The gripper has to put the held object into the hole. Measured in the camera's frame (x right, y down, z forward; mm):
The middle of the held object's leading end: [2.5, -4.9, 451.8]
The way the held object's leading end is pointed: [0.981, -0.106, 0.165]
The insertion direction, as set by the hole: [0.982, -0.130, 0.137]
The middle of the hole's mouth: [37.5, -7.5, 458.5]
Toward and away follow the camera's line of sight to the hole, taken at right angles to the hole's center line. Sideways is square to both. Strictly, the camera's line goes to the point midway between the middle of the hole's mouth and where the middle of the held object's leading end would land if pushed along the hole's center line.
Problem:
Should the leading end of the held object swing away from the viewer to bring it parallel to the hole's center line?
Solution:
No
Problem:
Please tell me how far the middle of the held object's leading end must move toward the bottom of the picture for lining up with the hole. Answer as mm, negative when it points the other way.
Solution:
+2.0
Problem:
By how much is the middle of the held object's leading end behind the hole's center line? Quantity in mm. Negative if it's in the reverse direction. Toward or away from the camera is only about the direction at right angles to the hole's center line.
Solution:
-1.8
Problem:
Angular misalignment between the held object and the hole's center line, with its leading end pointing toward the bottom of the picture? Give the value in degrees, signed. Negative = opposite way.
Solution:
+1
